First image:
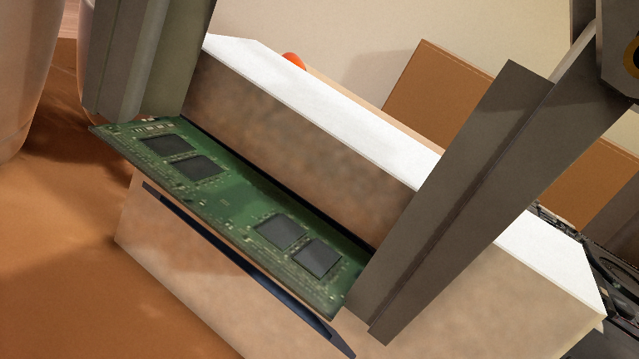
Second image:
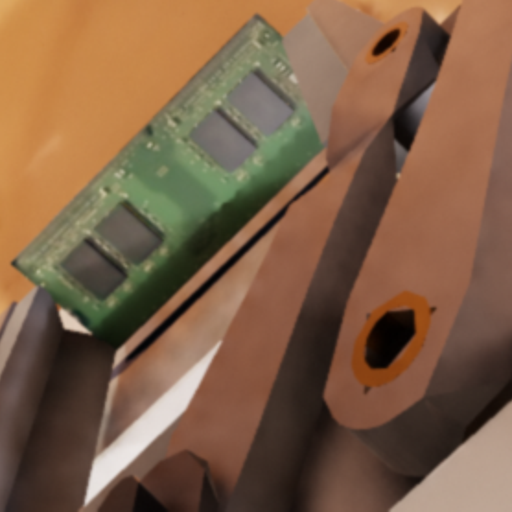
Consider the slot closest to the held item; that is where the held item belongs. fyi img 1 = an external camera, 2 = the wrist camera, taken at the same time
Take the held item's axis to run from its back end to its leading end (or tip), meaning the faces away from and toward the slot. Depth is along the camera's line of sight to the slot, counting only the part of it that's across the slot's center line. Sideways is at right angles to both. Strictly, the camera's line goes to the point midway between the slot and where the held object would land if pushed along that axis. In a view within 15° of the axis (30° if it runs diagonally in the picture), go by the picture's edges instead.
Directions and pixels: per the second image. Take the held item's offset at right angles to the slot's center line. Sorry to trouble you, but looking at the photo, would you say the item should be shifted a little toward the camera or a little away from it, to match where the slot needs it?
away

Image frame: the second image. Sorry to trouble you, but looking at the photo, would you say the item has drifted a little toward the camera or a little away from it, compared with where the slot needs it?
toward
